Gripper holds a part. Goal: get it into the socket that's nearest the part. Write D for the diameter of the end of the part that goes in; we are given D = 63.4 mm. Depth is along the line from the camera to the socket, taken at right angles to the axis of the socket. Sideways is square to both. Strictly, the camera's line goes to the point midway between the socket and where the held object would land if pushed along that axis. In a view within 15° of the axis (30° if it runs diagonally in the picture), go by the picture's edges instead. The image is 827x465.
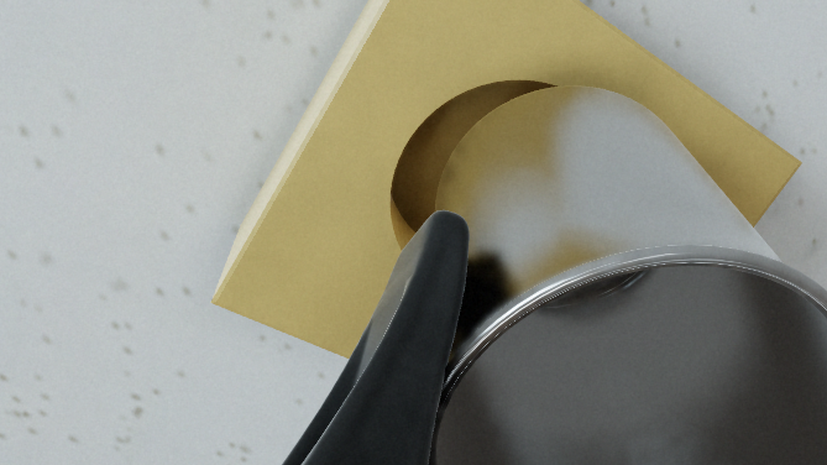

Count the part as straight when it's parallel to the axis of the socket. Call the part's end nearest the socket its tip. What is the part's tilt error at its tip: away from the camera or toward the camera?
The tip is off by 3° toward the camera.
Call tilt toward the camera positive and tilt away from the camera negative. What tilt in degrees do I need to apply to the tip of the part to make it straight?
-3°
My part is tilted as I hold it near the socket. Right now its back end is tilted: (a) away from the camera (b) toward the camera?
a
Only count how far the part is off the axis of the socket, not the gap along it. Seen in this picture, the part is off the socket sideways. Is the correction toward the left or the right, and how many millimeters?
Toward the left, 10.2 mm
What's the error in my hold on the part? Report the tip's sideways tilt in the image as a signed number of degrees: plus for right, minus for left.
7°
